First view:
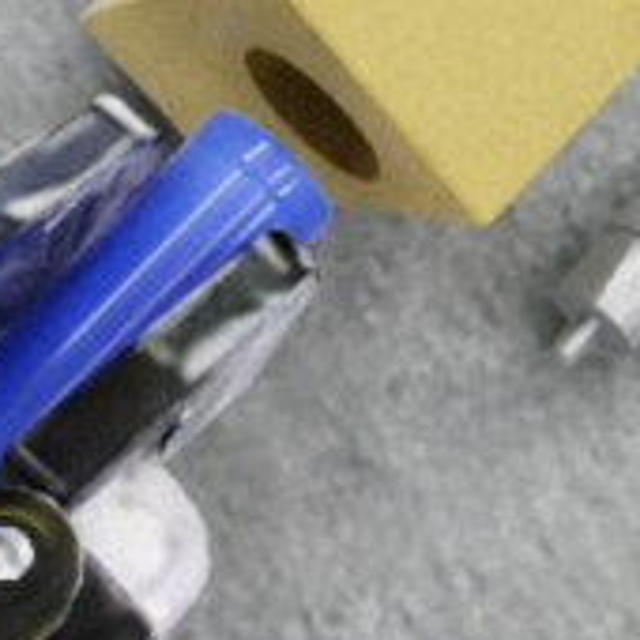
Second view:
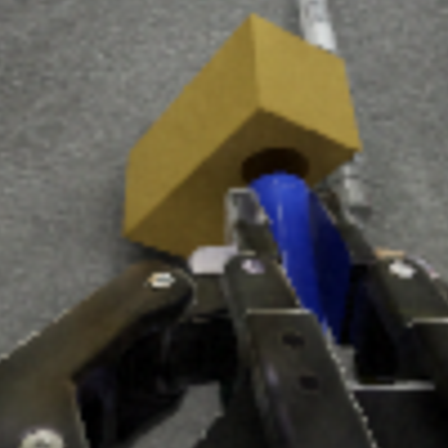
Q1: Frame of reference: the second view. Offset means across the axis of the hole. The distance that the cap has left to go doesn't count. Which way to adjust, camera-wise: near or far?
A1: Near.
